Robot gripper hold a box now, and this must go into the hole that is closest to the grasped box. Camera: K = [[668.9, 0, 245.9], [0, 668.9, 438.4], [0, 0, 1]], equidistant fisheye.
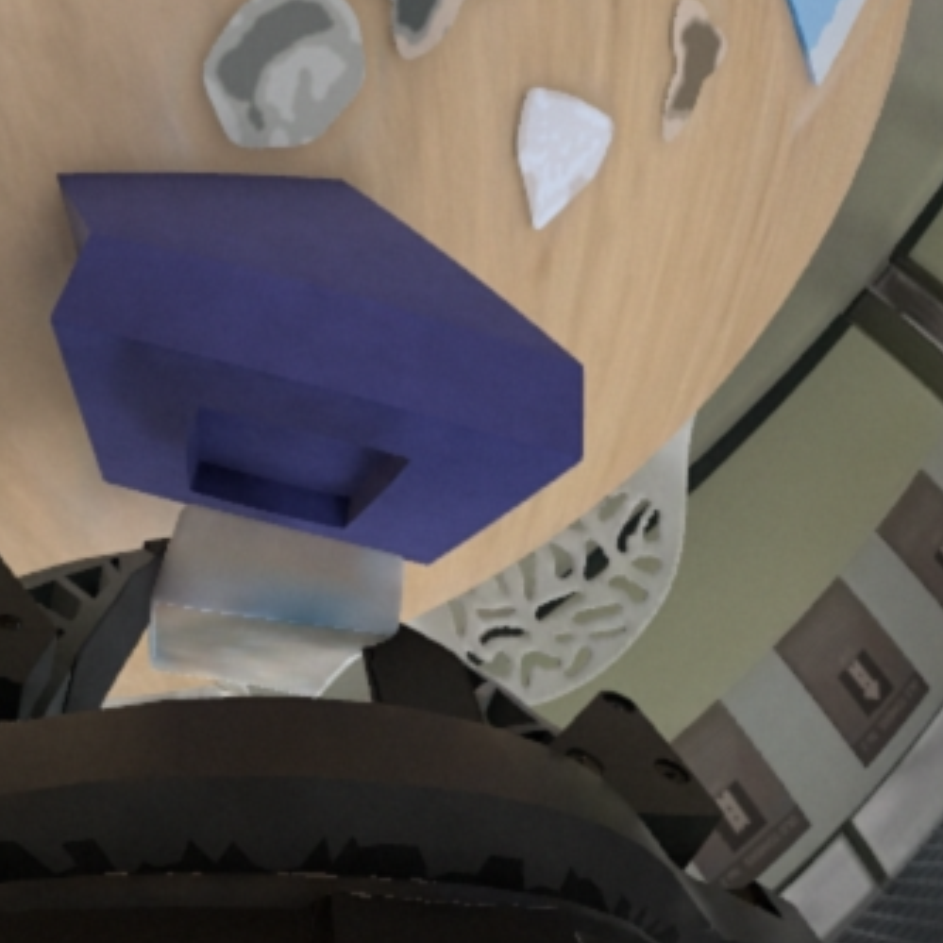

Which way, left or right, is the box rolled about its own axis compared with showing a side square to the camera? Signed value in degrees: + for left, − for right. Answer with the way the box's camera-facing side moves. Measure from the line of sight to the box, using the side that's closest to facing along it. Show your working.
Across its leading end, its midline runs from (174, 556) to (365, 606)
Square to the camera, that would run from (174, 560) to (367, 603)
So it's rolled about 5° right
Answer: -5
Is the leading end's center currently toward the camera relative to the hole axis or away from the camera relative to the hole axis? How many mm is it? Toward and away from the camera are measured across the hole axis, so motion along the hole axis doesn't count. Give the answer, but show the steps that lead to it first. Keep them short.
Leading end at (270, 582), hole at (281, 477)
Gap along the axis ≈ 29.7 mm
Pushed straight in, it lands at (296, 477)
Its miss has a component of 3.4 px toward the camera
Scale that way ≈ 1.32 px/mm
Offset = 3.4 / 1.32 = 2.6 mm
Answer: 2.6 mm toward
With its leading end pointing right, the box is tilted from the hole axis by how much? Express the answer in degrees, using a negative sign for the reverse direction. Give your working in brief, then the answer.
Leading end at (270, 582)
20 mm back along its center line: (254, 654)
If it were straight, that would be at (252, 658)
The difference has a component of 0.8 px right
At about 4.07 px/mm, that's 0.8 / 4.07 = 0.2 mm
Its back end leans asin(0.2 / 20) = 1° that way, so its leading end points left
Answer: -1
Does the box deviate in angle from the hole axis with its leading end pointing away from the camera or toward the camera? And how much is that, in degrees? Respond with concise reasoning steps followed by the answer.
If it were straight, the box would be seen about 78° from end-on
It's seen about 65° from end-on
Its back end leans 78 - 65 = 13° toward the camera, so its leading end points away from the camera
Answer: 13 degrees away
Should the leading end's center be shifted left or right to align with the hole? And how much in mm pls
3.9 mm left
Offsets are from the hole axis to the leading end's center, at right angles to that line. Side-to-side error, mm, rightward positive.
3.9 mm
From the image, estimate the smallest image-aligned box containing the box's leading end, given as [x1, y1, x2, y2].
[169, 494, 407, 644]
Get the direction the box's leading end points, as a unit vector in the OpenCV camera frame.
[0.22, -0.77, 0.60]
